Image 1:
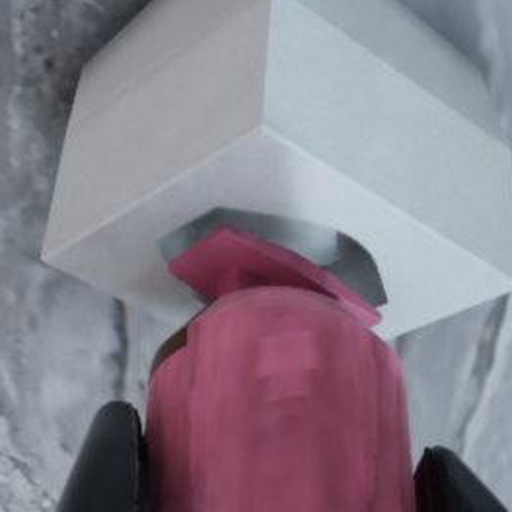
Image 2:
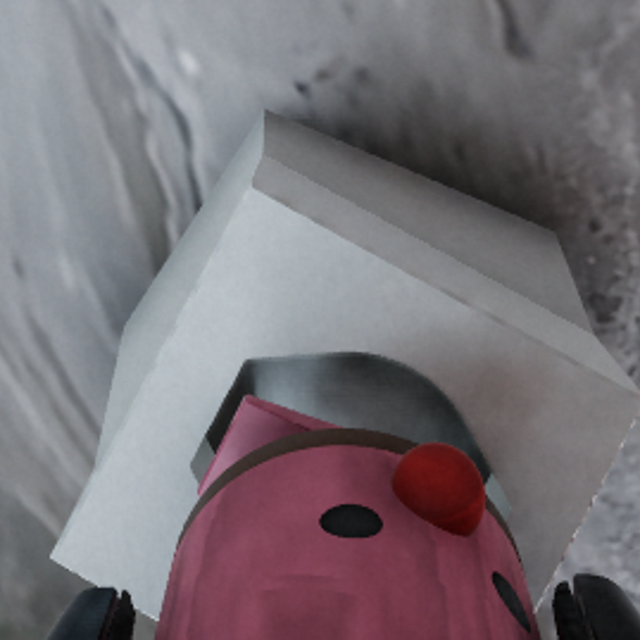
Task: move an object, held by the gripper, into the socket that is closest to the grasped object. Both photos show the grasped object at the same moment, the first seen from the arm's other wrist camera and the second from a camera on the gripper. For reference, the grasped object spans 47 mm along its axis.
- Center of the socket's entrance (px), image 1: (273, 272)
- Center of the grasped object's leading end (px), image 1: (276, 282)
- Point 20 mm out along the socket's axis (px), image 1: (265, 405)
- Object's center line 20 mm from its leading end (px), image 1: (276, 407)
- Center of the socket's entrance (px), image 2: (349, 487)
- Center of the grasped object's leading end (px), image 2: (345, 496)
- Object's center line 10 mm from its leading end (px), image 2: (345, 555)
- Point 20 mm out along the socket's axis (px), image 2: (354, 583)
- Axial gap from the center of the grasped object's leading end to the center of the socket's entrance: 1.6 mm
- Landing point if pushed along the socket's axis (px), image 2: (345, 489)
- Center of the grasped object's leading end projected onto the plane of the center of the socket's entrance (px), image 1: (277, 272)
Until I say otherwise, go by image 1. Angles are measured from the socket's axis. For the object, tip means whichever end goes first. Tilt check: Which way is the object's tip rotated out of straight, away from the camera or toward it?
The tip is rotated 7.4° away from the camera.
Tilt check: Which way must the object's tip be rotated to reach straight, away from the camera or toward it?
The tip must be rotated 7.4° toward the camera.
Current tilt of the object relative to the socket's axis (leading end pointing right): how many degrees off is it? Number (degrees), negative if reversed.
-2.6
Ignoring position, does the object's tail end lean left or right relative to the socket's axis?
Right
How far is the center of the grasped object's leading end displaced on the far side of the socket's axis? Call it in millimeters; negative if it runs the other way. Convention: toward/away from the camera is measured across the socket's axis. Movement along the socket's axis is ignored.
-0.2
